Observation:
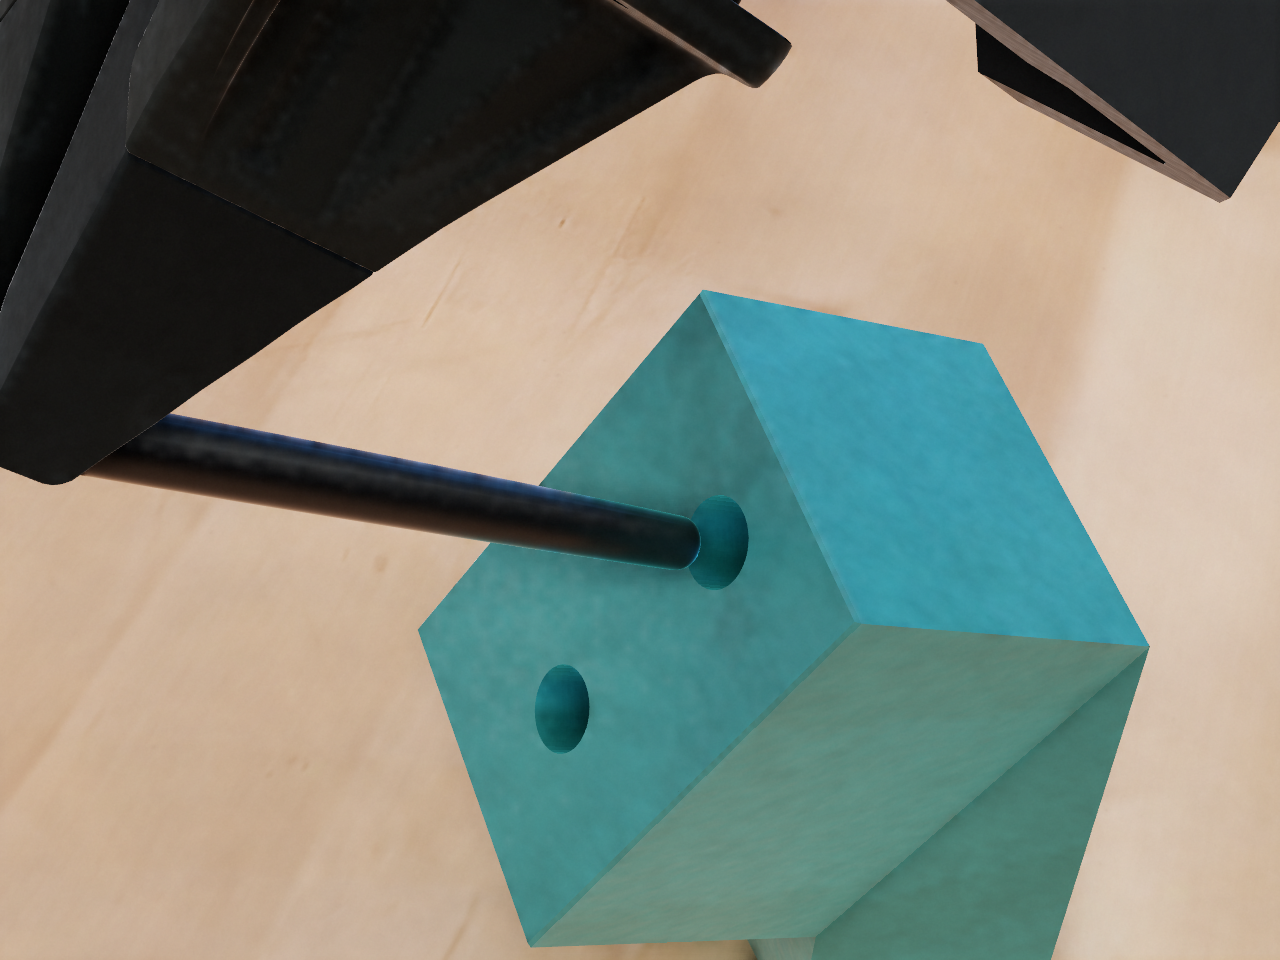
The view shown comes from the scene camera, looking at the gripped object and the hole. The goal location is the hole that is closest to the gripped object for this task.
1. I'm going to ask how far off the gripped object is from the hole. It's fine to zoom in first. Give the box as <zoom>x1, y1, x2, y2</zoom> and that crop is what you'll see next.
<zoom>470, 300, 840, 670</zoom>
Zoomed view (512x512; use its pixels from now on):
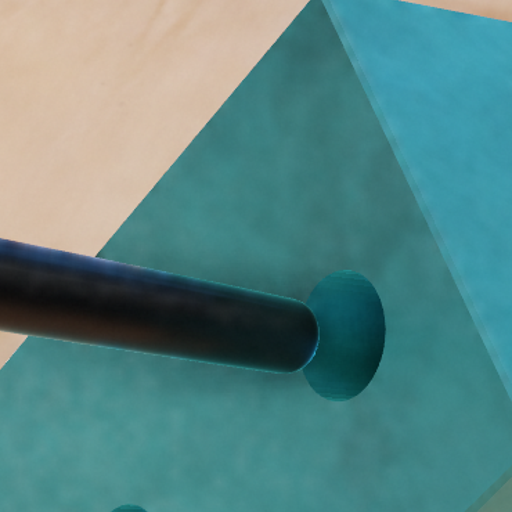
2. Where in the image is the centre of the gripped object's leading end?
[302, 338]
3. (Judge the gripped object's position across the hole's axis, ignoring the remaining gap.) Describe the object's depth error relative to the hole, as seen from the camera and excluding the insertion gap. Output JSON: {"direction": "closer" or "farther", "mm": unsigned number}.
{"direction": "farther", "mm": 2.7}
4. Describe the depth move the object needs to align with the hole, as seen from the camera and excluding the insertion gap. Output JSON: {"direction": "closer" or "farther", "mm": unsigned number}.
{"direction": "closer", "mm": 2.7}
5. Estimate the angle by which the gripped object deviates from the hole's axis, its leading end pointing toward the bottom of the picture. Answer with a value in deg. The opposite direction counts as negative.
3.1
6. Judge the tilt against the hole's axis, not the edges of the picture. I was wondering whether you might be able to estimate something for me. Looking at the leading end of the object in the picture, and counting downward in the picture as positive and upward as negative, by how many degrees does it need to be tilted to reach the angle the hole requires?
-3.1°
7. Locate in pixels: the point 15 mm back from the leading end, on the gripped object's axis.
[170, 315]
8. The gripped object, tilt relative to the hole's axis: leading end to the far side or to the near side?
far side
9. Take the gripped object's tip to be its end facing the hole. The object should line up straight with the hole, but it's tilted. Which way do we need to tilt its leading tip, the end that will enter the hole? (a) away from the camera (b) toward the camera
b
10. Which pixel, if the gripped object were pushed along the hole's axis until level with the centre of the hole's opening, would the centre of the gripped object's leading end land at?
[319, 340]
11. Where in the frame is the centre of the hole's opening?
[341, 335]
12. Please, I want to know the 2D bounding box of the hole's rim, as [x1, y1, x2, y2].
[297, 270, 385, 401]
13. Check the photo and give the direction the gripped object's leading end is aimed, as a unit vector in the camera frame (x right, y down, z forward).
[0.74, 0.15, 0.65]
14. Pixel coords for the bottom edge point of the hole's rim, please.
[334, 401]
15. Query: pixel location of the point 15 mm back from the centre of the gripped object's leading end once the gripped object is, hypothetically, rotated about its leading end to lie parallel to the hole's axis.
[165, 324]
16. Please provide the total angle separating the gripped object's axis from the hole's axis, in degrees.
3.7
